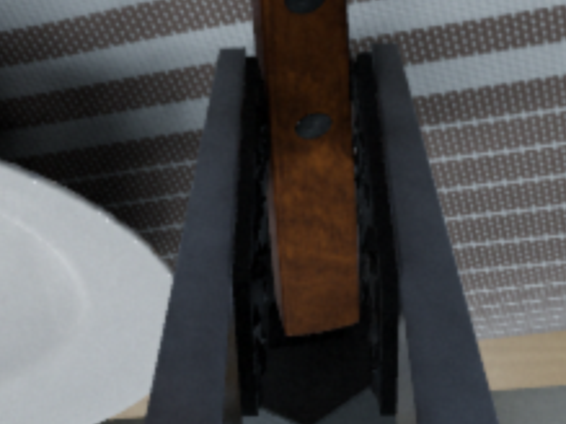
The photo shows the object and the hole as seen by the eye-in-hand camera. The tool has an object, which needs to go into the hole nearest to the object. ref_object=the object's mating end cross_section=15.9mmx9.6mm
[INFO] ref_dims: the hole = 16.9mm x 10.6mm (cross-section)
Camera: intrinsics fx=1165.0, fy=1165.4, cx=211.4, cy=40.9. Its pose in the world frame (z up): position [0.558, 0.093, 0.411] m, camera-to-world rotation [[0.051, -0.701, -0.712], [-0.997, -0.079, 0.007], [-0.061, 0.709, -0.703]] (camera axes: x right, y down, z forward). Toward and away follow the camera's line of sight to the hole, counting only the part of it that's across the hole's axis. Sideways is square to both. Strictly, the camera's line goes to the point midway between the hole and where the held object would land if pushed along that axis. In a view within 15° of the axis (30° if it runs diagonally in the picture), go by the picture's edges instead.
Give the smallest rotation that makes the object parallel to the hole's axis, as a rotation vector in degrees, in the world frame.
[0, 0, 16]

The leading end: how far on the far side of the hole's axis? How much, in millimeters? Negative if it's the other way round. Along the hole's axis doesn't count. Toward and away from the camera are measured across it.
-3

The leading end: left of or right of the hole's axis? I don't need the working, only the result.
right

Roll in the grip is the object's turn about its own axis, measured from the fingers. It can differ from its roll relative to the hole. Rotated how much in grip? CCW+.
+12.3°

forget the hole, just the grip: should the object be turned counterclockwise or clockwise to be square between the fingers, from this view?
clockwise

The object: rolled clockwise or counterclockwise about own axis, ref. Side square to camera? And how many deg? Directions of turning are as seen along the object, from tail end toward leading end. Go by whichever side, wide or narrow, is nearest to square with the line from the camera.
counterclockwise, 10.8°

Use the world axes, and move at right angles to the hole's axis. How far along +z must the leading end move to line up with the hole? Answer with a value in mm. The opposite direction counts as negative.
-2

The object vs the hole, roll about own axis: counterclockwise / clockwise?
counterclockwise

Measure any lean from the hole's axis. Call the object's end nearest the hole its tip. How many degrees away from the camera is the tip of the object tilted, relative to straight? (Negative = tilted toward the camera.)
7.3°

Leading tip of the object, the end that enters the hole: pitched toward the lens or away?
Away

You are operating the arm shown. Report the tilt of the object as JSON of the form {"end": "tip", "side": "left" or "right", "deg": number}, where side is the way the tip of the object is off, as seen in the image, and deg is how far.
{"end": "tip", "side": "left", "deg": 13.8}

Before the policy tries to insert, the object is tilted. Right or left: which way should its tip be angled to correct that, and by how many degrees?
Right, 13.8 degrees

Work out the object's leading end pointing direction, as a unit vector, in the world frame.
[-0.99, -0.15, 0.00]

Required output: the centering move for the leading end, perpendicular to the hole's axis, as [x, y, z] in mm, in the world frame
[-1.6, 3.7, -1.8]
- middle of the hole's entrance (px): [308, 319]
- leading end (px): [320, 311]
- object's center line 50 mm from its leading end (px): [310, 146]
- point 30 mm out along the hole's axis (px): [257, 234]
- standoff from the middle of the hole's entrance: 5 mm
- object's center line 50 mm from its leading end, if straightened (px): [229, 153]
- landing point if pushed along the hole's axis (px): [328, 325]
